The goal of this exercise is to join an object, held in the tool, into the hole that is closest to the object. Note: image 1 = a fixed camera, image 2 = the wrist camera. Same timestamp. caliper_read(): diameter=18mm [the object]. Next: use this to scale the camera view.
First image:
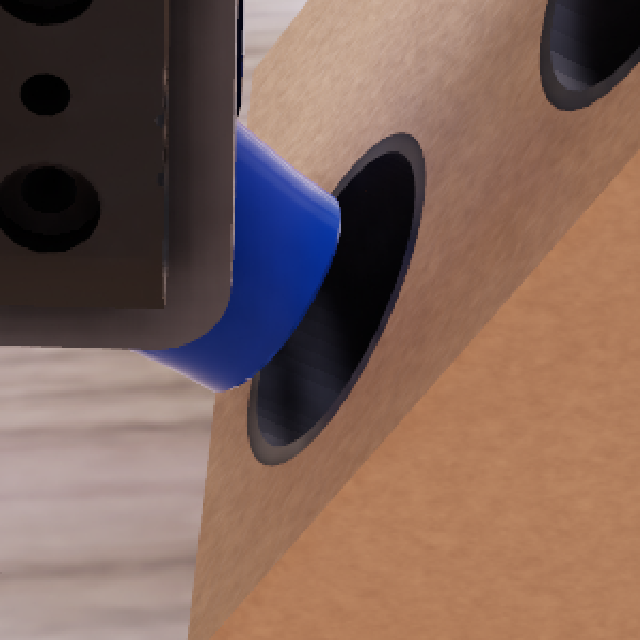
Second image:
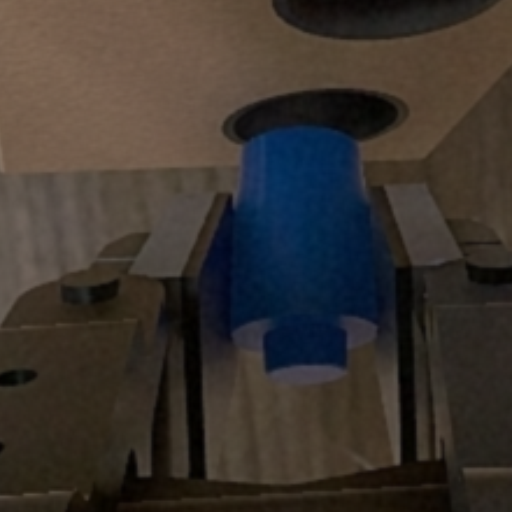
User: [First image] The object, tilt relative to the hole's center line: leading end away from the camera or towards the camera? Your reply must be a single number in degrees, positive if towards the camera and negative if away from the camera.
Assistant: -1

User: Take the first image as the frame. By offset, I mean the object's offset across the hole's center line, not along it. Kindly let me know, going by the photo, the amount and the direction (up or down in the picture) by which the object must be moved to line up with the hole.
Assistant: Up, 1.4 mm

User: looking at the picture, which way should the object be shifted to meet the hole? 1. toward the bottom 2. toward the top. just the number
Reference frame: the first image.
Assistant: 2

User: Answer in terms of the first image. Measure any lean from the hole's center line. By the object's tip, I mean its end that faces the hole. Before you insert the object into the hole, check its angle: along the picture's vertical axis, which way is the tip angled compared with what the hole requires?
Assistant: Down

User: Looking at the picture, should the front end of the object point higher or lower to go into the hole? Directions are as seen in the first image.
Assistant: higher

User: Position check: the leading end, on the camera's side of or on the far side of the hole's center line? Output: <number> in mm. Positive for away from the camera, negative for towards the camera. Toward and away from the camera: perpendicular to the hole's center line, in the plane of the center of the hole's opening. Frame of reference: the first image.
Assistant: 3.5

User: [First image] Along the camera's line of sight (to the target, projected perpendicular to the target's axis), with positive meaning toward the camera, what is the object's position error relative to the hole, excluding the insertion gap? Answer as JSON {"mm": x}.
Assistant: {"mm": -3.5}
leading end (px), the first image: [276, 295]
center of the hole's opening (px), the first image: [334, 298]
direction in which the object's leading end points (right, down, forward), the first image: [0.80, 0.51, 0.31]
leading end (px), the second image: [300, 151]
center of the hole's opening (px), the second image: [316, 122]
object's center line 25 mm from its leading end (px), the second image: [305, 346]
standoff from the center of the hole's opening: 2.7 mm
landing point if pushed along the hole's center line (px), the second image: [298, 131]
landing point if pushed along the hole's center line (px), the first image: [311, 311]
